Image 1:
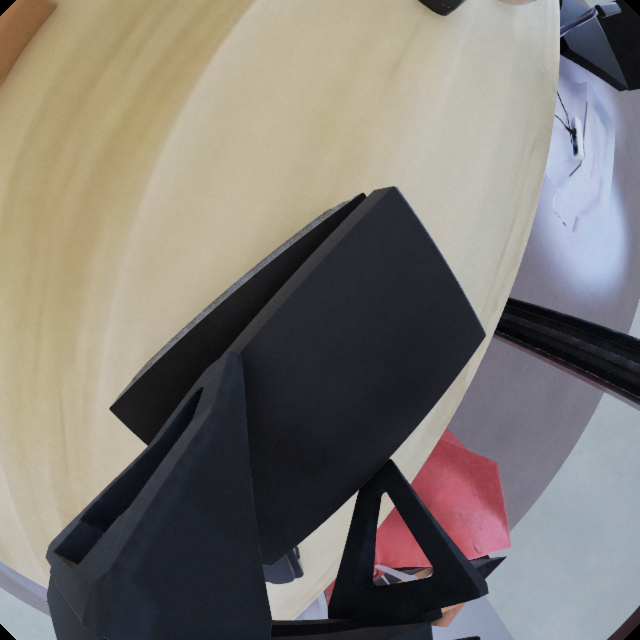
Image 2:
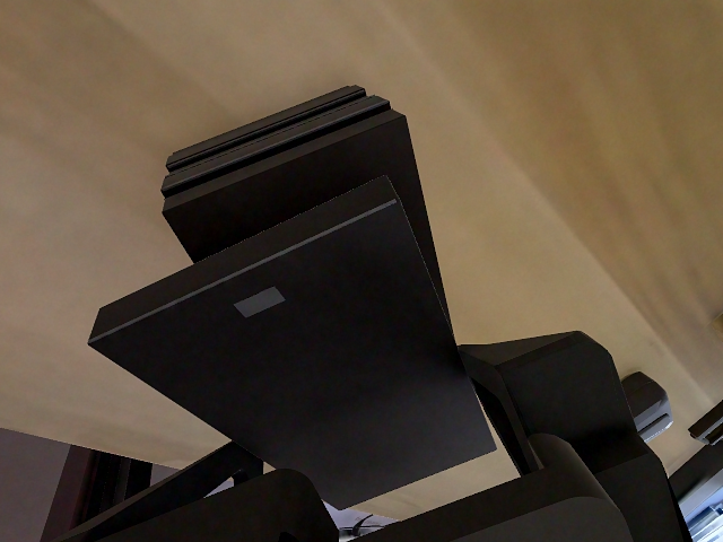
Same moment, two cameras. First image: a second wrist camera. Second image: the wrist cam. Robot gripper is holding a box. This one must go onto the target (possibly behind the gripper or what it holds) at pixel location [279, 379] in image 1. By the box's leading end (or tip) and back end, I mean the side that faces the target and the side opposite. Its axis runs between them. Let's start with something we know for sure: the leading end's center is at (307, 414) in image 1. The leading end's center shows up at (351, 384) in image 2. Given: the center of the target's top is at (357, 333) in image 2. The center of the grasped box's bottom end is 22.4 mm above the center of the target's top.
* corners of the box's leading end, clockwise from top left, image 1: (373, 189), (467, 328), (264, 548), (114, 491)
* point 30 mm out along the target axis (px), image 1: (285, 412)
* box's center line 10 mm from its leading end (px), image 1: (316, 427)
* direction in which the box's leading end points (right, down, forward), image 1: [-0.38, -0.25, 0.89]
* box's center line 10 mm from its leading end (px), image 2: (356, 406)
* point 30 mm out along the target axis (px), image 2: (380, 380)
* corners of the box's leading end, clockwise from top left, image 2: (98, 307), (385, 172), (486, 425), (334, 485)
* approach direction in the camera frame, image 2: [-0.31, -0.48, 0.82]
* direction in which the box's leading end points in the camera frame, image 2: [-0.21, -0.64, 0.73]
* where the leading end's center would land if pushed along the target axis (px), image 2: (336, 348)
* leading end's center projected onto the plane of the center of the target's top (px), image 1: (300, 390)
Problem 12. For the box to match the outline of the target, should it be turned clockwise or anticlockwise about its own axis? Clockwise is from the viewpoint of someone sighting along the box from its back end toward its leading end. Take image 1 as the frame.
clockwise
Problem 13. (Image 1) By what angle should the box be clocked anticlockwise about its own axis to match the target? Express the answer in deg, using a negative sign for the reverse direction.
-7.5
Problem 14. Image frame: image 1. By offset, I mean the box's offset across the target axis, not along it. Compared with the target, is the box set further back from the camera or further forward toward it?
Further back
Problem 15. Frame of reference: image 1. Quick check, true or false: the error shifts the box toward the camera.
False
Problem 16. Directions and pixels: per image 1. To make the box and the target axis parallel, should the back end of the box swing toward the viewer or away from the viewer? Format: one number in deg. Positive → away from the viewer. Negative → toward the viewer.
-3.2
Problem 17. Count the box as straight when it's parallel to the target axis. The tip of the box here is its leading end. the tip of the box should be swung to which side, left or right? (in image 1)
right
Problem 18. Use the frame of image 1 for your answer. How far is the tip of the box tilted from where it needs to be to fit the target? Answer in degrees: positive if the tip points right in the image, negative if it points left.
-11.4°
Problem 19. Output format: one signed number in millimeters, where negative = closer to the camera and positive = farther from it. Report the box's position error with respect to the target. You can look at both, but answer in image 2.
3.4
